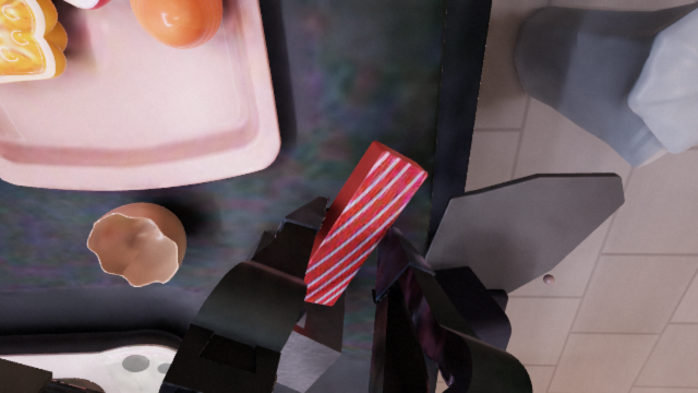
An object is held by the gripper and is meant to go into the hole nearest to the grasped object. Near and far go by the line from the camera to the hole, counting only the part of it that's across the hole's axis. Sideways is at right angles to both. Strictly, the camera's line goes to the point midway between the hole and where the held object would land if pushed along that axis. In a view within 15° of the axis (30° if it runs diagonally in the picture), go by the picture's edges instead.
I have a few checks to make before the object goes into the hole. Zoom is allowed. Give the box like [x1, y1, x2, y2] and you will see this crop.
[190, 113, 470, 393]
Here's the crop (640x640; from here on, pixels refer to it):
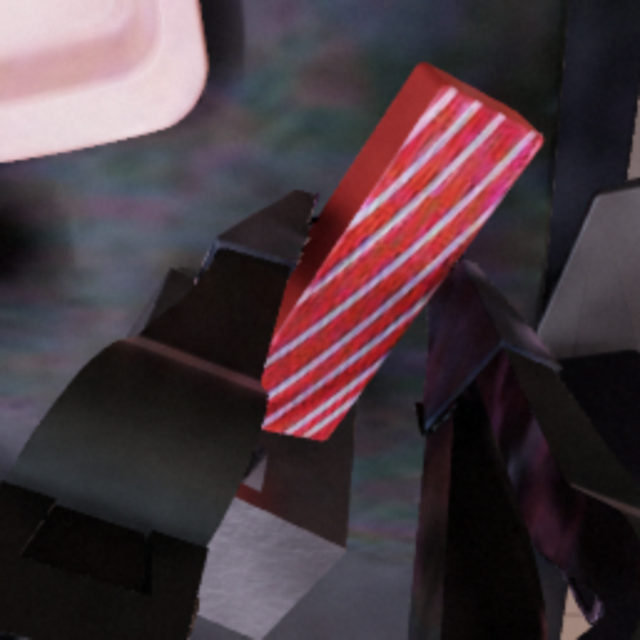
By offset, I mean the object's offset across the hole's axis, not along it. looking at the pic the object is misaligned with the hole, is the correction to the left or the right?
to the left
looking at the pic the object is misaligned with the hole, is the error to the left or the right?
to the right
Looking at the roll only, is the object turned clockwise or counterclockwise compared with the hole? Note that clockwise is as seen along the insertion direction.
Counterclockwise
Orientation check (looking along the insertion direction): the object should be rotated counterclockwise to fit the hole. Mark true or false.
False
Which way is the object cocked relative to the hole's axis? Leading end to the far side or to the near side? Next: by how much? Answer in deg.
Near side, 8 degrees
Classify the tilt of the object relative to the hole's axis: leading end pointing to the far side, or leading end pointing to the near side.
Near side
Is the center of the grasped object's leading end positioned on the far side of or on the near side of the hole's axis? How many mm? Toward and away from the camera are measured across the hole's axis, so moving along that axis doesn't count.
Far side, 3 mm
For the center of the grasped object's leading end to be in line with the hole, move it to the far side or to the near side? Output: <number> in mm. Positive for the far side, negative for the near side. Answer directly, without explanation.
-3
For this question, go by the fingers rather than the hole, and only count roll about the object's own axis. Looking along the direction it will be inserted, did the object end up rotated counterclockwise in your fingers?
Yes
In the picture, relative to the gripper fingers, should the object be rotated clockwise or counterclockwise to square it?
It should be rotated clockwise.
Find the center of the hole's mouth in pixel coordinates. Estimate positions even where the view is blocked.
(209, 444)
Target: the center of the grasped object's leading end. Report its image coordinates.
(267, 413)
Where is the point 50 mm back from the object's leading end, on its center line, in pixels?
(407, 212)
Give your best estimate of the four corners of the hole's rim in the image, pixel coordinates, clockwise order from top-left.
(159, 397), (268, 450), (260, 492), (144, 436)
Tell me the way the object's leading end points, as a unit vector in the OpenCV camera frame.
[-0.53, 0.80, 0.29]
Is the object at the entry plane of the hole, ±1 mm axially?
No
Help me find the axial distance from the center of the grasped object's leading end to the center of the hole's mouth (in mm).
13 mm
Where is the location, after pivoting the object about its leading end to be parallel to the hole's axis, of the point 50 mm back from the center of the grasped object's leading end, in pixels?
(411, 233)
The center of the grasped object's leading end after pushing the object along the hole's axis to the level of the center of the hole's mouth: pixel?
(236, 452)
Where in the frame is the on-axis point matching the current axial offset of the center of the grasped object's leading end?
(239, 404)
